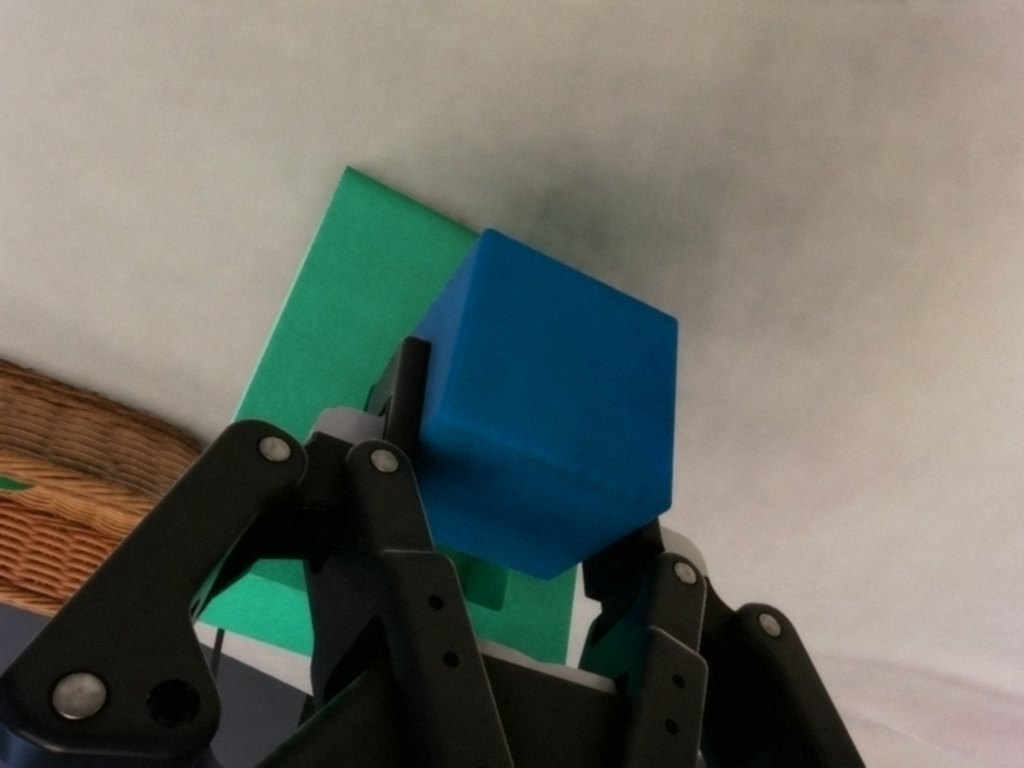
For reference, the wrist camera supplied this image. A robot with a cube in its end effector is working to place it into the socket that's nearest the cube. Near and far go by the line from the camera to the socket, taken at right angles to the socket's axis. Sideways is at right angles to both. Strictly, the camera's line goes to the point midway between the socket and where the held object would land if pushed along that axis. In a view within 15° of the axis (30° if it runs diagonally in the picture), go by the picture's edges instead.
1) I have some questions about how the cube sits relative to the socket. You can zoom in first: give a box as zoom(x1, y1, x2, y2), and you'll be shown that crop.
zoom(200, 270, 670, 740)
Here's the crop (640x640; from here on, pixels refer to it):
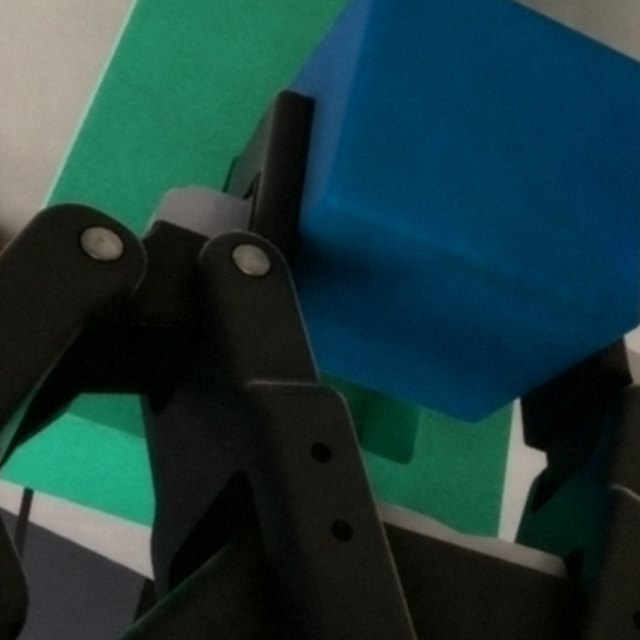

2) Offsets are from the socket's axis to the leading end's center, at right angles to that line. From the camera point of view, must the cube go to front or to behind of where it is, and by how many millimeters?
To behind, 6 mm

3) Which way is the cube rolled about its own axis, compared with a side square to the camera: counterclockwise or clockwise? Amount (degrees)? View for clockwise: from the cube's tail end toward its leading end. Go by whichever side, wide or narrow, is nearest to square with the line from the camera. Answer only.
Counterclockwise, 30°

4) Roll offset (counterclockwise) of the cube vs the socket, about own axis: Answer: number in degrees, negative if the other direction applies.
1

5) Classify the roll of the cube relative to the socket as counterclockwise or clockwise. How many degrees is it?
Counterclockwise, 1°
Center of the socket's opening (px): (319, 304)
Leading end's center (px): (372, 257)
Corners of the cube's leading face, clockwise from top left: (276, 98), (504, 196), (475, 428), (208, 334)
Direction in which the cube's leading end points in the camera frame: [-0.46, 0.47, 0.76]
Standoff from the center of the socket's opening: 32 mm
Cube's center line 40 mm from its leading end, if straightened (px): (485, 152)
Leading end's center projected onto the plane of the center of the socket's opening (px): (302, 322)
